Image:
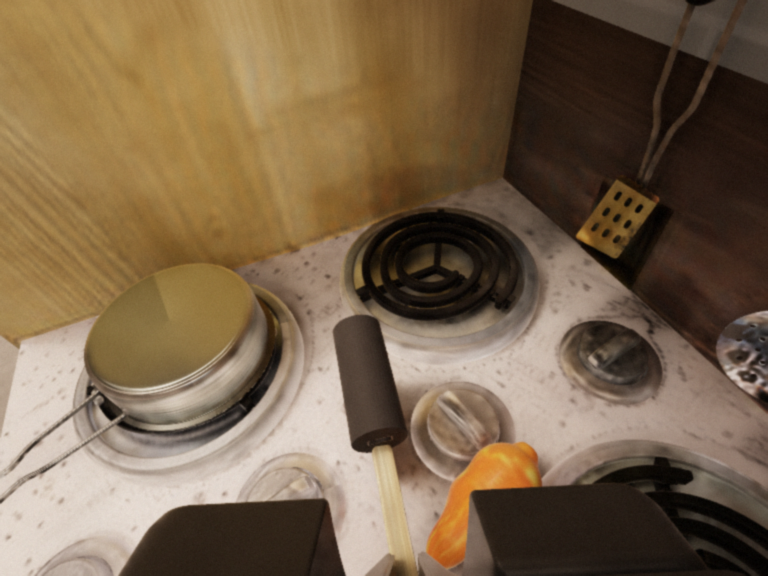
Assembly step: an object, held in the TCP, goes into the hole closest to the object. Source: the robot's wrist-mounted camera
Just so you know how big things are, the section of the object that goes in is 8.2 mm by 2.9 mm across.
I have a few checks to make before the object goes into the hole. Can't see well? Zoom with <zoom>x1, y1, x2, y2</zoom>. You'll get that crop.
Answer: <zoom>340, 410, 450, 520</zoom>
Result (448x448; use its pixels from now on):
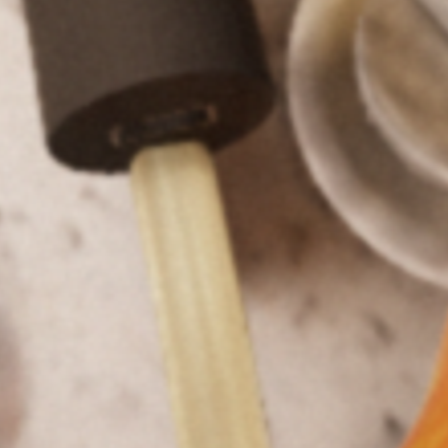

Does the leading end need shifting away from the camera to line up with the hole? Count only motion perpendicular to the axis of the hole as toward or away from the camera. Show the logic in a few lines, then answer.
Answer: Leading end at (168, 150), hole at (163, 124)
Gap along the axis ≈ 0.7 mm
Pushed straight in, it lands at (166, 144)
Its miss has a component of 19.3 px away from the camera
Scale that way ≈ 3.87 px/mm
Offset = 19.3 / 3.87 = 5.0 mm
So: no

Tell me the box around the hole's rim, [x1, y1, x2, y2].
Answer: [114, 105, 210, 143]

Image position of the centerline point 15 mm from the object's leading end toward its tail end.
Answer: (198, 308)

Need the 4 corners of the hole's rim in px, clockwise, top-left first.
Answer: (114, 128), (208, 105), (210, 121), (118, 143)

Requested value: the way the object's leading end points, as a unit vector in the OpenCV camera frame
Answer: [-0.20, -0.74, 0.65]

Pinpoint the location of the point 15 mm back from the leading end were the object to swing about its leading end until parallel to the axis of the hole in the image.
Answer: (201, 307)
